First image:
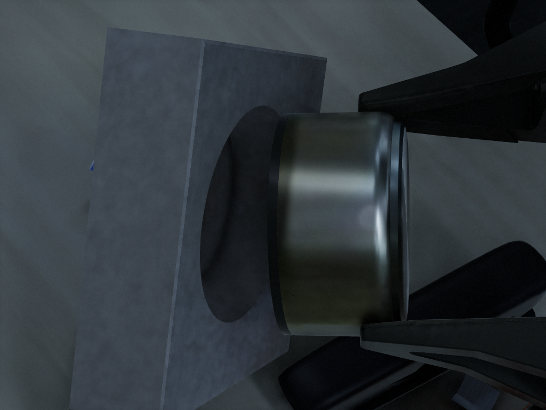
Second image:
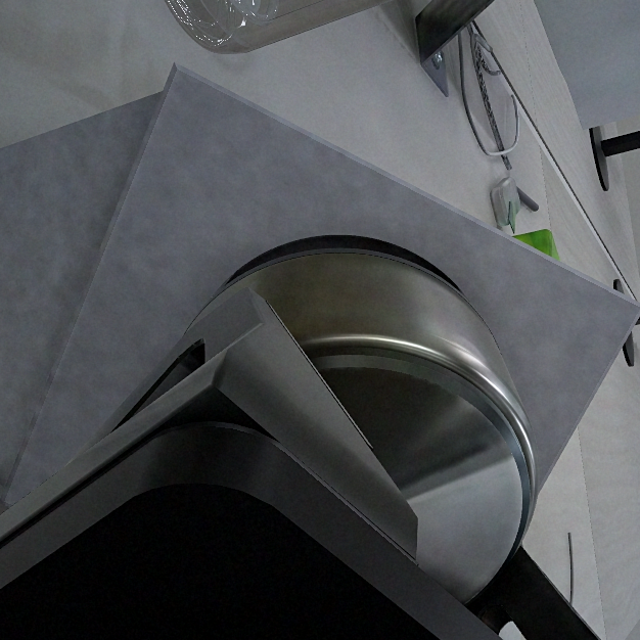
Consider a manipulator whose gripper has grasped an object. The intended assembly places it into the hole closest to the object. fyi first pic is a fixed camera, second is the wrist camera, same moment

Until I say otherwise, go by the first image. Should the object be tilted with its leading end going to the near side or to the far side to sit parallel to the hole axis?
Far side

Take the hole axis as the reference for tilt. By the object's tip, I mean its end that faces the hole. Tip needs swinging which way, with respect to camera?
Away from the camera.

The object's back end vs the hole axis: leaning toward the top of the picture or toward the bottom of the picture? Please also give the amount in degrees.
11 degrees up

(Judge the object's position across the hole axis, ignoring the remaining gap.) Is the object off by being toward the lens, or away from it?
Toward the lens, 0.9 mm.

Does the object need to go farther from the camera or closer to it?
Farther from the camera, by 0.9 mm.
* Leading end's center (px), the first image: (286, 224)
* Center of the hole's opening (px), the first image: (249, 214)
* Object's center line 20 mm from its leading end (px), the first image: (348, 224)
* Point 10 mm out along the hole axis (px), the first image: (278, 220)
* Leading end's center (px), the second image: (340, 406)
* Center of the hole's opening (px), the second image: (341, 393)
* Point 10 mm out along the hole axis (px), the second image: (341, 406)
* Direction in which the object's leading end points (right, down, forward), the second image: [-0.12, -0.51, 0.85]
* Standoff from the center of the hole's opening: 13.5 mm
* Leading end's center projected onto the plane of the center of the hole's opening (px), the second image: (341, 388)
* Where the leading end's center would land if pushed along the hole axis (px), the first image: (248, 216)
